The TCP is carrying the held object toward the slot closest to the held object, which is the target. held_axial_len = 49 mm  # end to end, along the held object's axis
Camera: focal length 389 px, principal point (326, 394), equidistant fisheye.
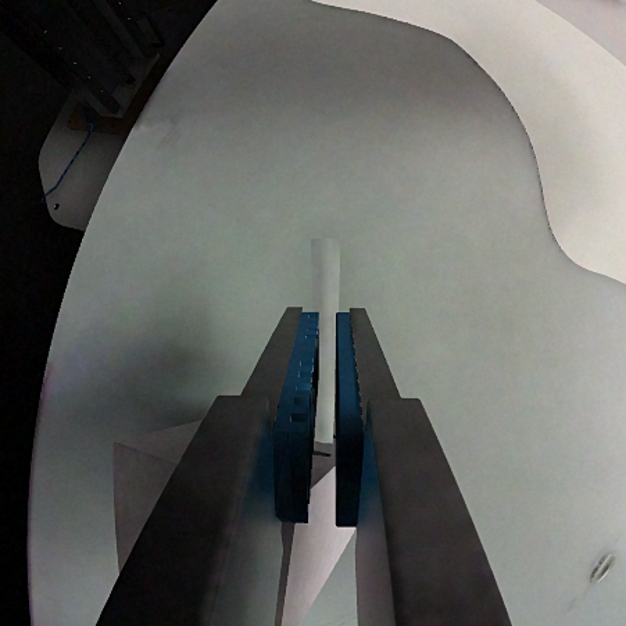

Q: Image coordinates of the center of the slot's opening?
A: (313, 452)
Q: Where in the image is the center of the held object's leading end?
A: (323, 441)
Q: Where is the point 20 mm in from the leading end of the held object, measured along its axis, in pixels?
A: (323, 362)
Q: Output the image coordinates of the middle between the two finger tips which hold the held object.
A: (325, 343)
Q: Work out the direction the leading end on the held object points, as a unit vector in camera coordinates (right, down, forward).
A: [-0.01, 0.96, 0.28]
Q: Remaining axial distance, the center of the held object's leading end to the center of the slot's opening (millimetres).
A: 2.6 mm
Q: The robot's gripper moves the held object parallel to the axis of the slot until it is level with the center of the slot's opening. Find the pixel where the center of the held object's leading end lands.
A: (321, 451)
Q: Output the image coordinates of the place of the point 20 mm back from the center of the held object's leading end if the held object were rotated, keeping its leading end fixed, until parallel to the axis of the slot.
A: (335, 361)
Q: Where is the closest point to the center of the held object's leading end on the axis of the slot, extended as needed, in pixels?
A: (314, 442)
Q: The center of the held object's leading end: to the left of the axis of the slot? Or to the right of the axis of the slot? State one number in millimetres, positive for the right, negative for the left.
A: 2.0
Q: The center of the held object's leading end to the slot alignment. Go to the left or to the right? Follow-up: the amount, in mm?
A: 2.0 mm left
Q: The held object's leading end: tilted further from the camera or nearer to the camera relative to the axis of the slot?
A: further
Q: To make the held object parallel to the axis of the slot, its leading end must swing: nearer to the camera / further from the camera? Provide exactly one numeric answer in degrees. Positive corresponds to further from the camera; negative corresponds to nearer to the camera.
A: -9
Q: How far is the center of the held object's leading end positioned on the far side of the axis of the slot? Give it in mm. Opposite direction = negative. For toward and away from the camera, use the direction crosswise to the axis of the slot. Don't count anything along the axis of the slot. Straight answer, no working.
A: 1.6
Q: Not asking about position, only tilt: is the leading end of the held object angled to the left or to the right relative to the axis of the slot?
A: right
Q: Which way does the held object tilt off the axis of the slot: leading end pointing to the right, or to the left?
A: right
